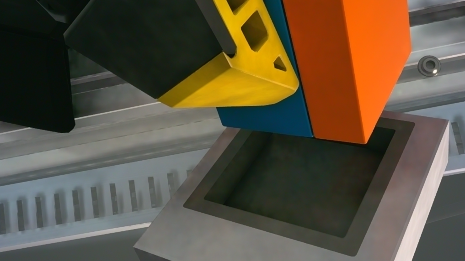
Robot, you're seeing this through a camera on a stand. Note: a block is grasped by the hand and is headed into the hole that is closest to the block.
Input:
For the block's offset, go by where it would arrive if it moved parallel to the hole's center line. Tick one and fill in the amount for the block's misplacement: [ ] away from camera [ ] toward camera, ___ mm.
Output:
Away from camera, 14.7 mm

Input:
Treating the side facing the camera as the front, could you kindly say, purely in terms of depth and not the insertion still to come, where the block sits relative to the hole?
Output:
Behind it

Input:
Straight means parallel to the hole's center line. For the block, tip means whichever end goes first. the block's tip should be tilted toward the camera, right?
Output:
no

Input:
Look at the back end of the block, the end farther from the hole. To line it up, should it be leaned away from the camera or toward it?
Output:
Toward it

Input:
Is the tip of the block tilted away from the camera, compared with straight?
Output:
No

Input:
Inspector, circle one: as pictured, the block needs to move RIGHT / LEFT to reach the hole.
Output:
Left

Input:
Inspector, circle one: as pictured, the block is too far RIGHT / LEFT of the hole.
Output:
Right

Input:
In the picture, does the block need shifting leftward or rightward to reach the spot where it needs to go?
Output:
It needs shifting leftward.

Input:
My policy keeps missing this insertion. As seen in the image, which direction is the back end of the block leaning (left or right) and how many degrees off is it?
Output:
Left, 2.6 degrees

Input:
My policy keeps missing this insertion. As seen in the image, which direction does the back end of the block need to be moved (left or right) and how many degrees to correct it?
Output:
Right, 2.6 degrees

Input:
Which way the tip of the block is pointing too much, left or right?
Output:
It points too much to the right.
